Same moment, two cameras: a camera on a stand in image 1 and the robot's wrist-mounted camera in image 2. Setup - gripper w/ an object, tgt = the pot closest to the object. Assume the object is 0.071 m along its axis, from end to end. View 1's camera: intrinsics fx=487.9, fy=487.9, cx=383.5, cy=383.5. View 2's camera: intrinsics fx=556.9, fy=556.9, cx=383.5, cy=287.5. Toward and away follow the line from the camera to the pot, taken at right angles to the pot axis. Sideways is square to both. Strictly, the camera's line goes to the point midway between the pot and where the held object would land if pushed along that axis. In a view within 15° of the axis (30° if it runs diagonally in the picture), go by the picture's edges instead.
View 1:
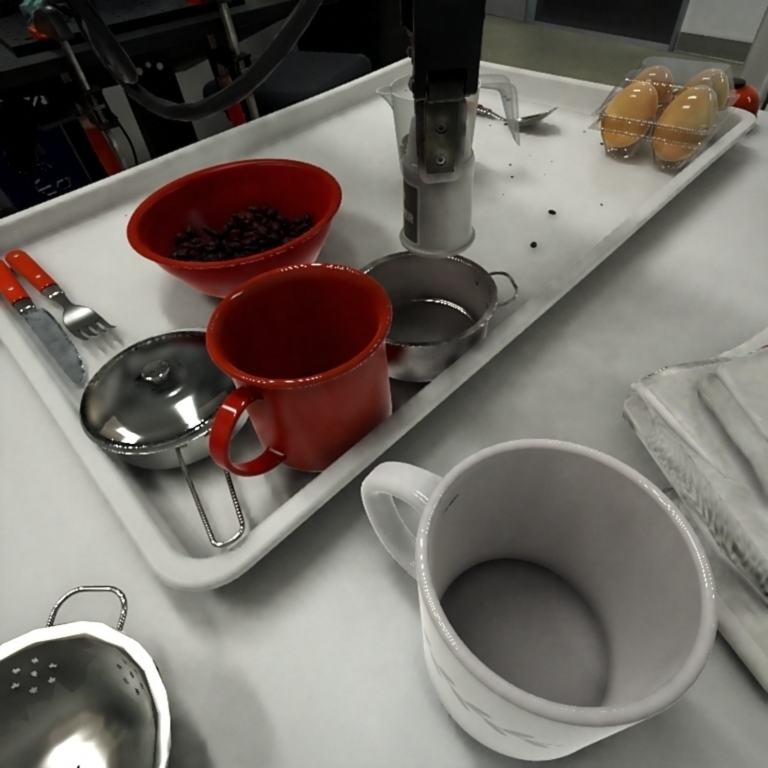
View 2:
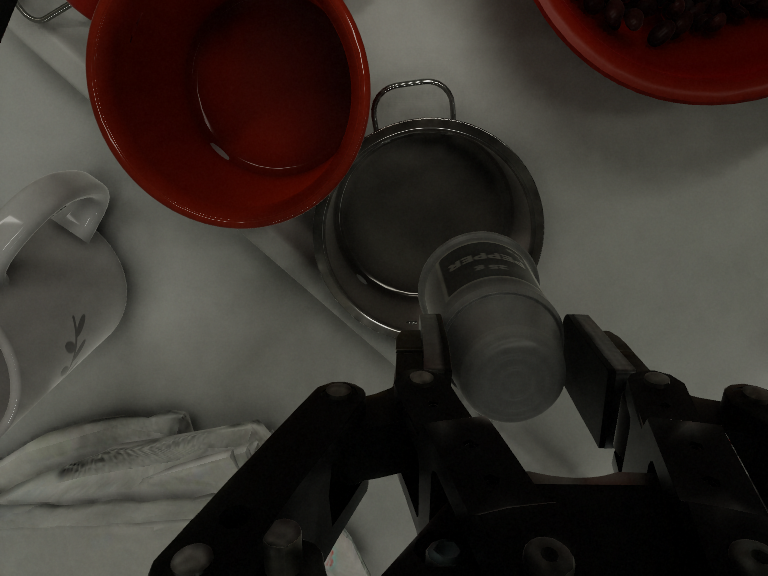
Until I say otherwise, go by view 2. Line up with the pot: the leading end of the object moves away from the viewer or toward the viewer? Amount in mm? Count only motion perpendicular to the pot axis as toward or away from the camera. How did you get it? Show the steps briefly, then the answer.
View 2: leading end at (477, 288), pot at (428, 238)
View 1: leading end at (437, 237), pot at (418, 293)
Let g be the gap along the axis, d the offset away from view 2's camera, and s the offset to the right in view 2
s ≈ 12.1 mm
In view 2 it looks 23.7 mm out along the axis: 0.27 g + 0.96 d - 0.09 s = 23.7
In view 1 it looks 33.3 mm out along the axis: 0.79 g + 0.22 d + 0.56 s = 33.3
Solving: g = 28.6 mm, d = 17.8 mm
So: toward, 17.8 mm
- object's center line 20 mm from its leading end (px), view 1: (437, 207)
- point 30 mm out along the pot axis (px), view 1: (417, 252)
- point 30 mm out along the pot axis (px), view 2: (433, 259)
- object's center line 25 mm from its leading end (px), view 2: (488, 314)
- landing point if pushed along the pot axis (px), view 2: (468, 265)
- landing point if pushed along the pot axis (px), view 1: (436, 275)
